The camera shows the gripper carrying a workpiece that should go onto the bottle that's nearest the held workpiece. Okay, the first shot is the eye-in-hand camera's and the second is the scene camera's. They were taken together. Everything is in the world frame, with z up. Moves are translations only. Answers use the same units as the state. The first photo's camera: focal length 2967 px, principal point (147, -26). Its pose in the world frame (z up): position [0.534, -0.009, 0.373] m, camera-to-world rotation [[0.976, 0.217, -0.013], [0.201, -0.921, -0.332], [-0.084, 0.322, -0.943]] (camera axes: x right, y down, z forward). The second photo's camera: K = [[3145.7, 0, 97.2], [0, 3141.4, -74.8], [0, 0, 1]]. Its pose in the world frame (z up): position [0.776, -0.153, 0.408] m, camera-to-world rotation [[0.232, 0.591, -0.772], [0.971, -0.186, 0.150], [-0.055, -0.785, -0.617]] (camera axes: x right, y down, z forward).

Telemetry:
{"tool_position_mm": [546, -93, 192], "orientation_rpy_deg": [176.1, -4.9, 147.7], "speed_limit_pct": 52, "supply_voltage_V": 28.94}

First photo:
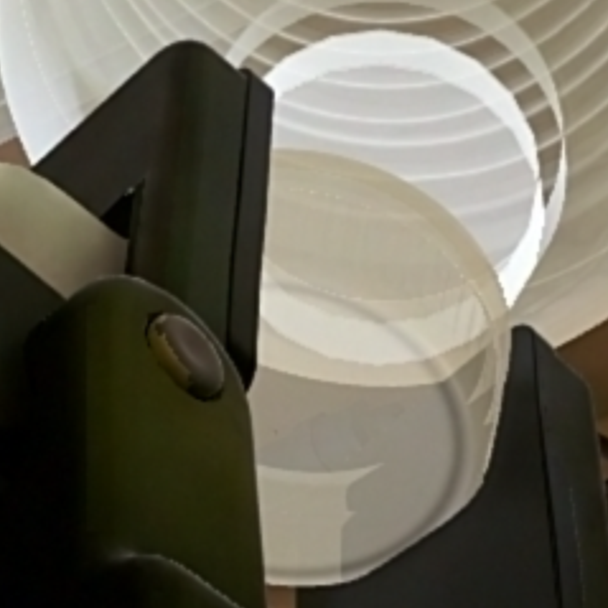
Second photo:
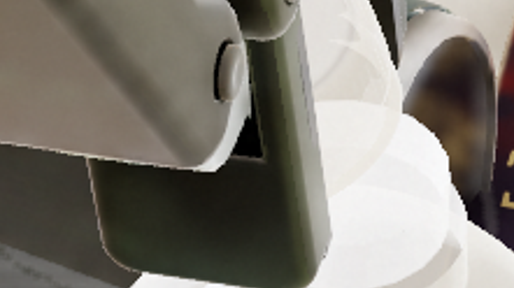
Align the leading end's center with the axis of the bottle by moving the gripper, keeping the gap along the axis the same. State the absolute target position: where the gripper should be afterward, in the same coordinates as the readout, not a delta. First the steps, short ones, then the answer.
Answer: Now at [546, -93, 192]
Move by [4, 7, 0]
x: 546 + 4 = 550
y: -93 + 7 = -86
z: 192 + 0 = 192
Final answer: [550, -86, 192]
